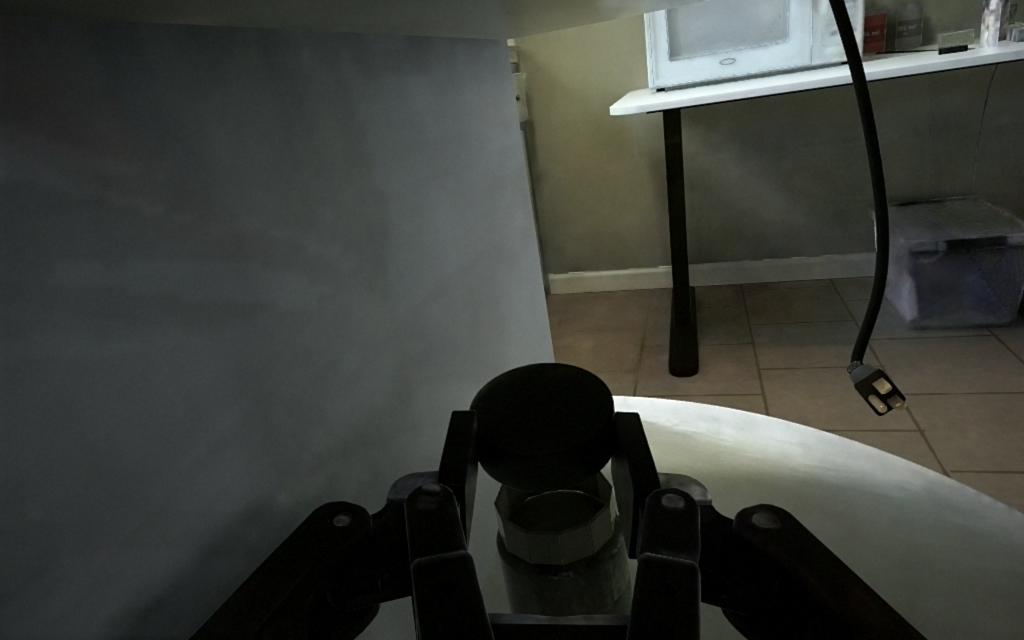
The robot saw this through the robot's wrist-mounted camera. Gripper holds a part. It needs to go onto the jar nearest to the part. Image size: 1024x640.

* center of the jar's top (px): (552, 495)
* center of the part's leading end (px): (545, 440)
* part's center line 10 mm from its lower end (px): (541, 415)
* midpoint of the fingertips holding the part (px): (543, 436)
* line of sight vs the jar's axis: 53 deg
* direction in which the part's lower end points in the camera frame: [0.15, 0.84, 0.53]
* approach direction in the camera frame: [0.15, 0.92, 0.35]
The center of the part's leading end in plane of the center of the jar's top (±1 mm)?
no
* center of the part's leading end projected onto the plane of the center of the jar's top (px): (554, 495)
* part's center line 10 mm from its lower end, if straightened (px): (541, 412)
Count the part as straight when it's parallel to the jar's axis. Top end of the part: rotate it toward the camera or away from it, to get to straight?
Away
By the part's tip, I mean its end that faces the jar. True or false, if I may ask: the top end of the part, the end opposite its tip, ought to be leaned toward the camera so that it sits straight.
False
